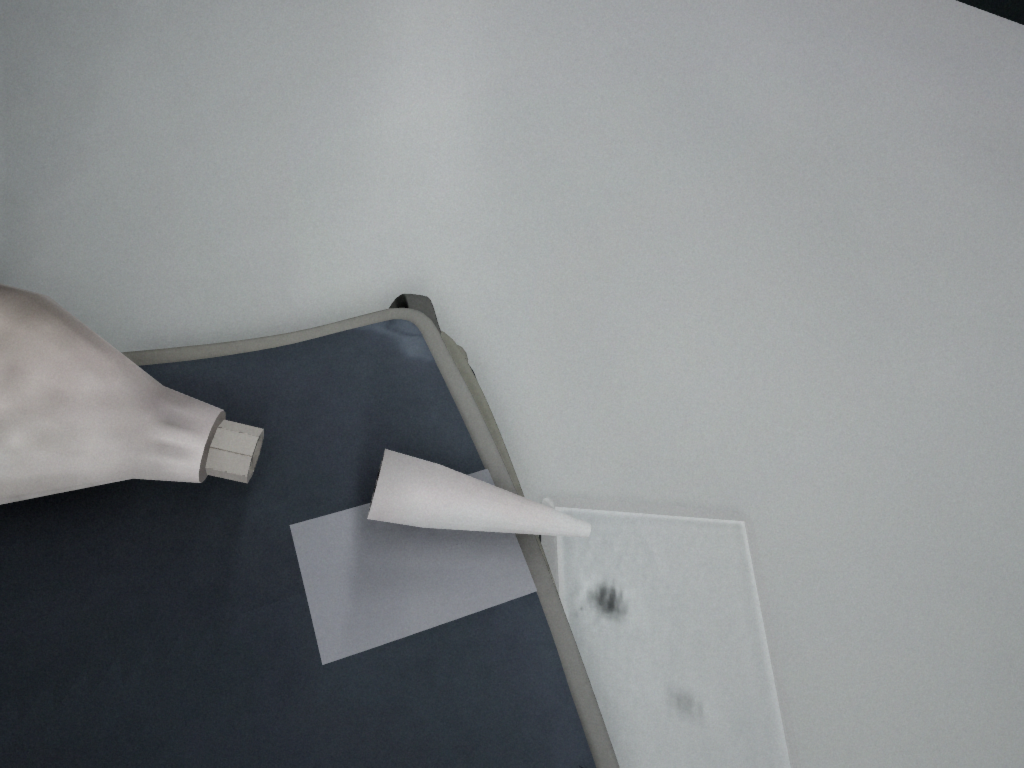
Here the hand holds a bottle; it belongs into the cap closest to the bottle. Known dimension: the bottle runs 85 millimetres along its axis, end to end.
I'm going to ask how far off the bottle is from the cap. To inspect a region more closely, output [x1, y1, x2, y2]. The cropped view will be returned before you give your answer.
[20, 240, 530, 750]
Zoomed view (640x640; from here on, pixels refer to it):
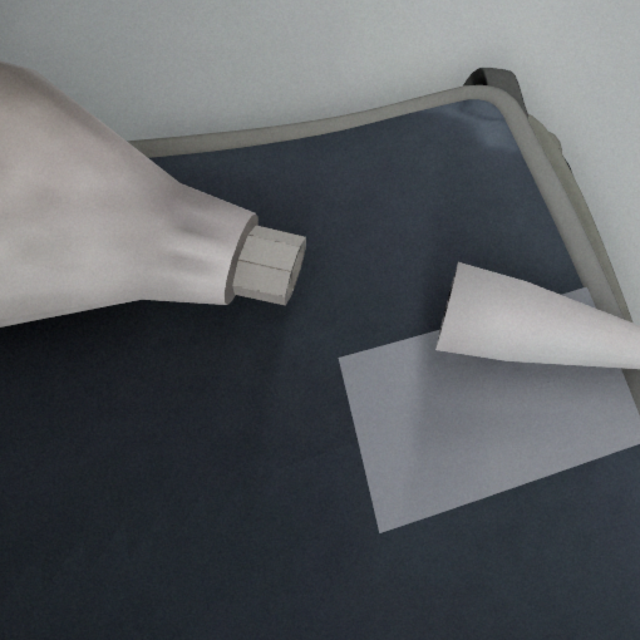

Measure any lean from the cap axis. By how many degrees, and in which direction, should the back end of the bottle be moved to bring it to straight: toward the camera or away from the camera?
2°, away from the camera
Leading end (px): (295, 271)
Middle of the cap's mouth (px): (446, 305)
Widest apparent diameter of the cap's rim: 77 px
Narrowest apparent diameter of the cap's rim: 2 px
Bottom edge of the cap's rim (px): (437, 343)
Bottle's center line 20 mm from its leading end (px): (170, 242)
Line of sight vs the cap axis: 89 deg
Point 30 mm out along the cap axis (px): (271, 266)
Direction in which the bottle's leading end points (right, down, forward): [0.94, 0.26, 0.23]
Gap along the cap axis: 26.1 mm
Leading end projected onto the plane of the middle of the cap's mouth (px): (447, 304)
